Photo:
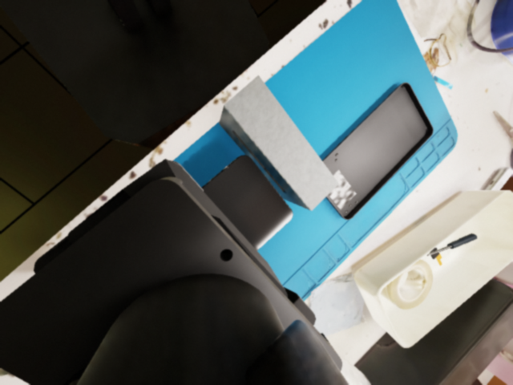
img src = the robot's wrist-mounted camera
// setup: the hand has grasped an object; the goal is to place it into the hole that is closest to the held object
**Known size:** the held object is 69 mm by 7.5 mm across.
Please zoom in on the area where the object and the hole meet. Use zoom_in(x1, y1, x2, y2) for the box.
zoom_in(170, 70, 360, 260)
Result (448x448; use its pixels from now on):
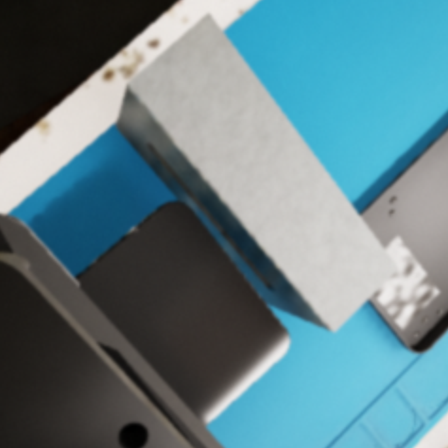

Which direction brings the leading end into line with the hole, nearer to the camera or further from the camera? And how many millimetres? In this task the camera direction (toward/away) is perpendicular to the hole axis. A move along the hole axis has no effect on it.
Hard to tell from this view: somewhere between 8.0 mm nearer and 6.0 mm further. A closer look or another angle would help.

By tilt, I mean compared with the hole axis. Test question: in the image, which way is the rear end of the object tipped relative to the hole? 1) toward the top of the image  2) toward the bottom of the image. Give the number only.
1

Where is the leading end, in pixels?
[238, 270]

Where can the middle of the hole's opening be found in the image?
[213, 221]

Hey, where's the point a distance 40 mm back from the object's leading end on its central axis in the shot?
[152, 346]

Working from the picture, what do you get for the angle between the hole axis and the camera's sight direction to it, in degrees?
78°

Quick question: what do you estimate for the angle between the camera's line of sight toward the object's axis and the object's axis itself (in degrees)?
80°

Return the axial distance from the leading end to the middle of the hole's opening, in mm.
6.2 mm

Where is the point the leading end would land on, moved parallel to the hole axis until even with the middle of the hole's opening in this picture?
[251, 258]
